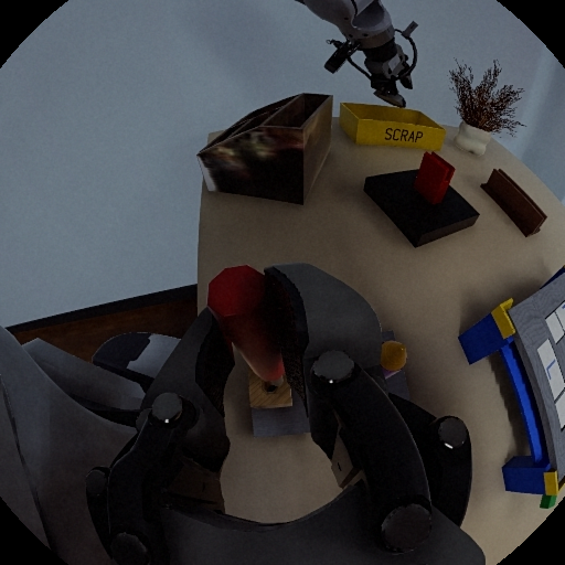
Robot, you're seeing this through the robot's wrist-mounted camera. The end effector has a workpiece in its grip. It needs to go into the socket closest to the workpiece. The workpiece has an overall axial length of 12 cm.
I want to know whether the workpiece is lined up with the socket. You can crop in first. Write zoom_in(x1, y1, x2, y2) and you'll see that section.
zoom_in(230, 330, 350, 450)
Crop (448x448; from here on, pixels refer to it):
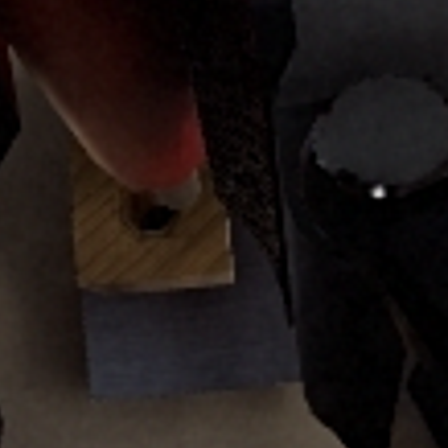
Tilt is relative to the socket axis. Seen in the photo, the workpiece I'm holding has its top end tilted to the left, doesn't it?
Yes
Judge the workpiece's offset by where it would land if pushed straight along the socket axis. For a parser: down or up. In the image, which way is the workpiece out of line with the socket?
up
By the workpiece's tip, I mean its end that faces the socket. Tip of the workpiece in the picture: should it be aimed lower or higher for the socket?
higher
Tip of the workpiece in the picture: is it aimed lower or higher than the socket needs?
lower
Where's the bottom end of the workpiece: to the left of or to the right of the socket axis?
Right
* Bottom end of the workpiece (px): (178, 189)
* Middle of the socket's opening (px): (147, 205)
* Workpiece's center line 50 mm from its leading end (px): (143, 115)
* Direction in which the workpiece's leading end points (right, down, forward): [0.08, 0.58, 0.81]
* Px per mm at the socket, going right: 5.1
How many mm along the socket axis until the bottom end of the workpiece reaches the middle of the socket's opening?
Can't tell exactly from nearly end-on: roughly 0 to 12 mm. A look from the side would help.
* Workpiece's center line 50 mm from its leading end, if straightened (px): (152, 131)
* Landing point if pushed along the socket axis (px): (179, 190)
